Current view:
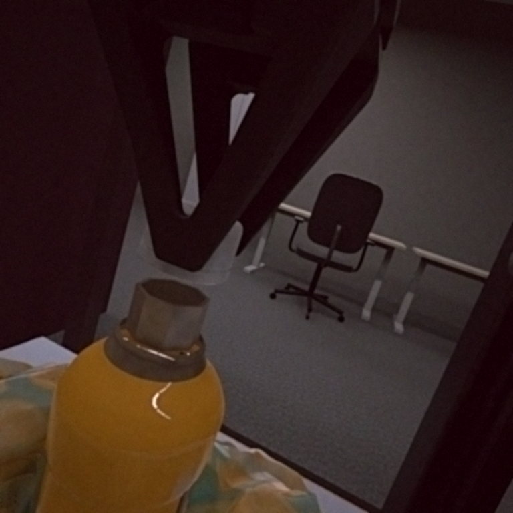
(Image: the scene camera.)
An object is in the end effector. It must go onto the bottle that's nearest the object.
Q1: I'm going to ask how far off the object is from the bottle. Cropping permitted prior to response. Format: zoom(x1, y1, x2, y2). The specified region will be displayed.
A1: zoom(80, 220, 220, 360)
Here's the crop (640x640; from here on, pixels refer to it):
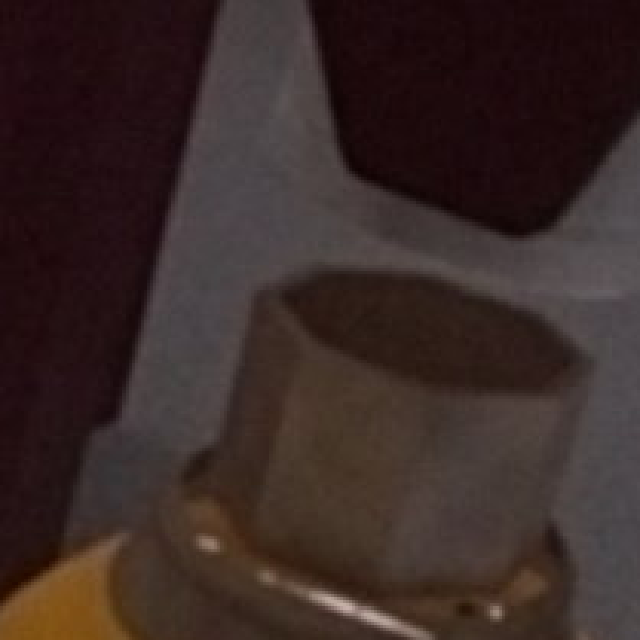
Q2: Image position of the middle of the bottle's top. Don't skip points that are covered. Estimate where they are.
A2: (432, 328)
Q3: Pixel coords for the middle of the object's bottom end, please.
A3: (476, 201)
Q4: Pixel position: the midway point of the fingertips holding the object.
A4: (556, 173)
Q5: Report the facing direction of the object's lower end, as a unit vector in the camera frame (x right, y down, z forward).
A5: [-0.35, 0.91, 0.23]
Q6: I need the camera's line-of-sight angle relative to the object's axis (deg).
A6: 72.1°
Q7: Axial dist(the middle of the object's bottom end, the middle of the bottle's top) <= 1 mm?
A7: no
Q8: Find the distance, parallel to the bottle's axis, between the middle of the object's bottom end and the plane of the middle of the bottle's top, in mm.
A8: 10.5 mm
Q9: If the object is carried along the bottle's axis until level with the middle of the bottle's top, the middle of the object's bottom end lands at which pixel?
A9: (439, 330)
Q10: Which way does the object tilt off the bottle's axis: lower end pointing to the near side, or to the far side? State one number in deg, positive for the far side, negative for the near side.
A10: 2.6
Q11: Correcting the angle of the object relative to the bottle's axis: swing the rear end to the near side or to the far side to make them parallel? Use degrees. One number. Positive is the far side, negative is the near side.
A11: 2.6
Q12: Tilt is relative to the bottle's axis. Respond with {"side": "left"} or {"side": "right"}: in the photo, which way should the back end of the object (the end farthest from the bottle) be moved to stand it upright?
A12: {"side": "left"}
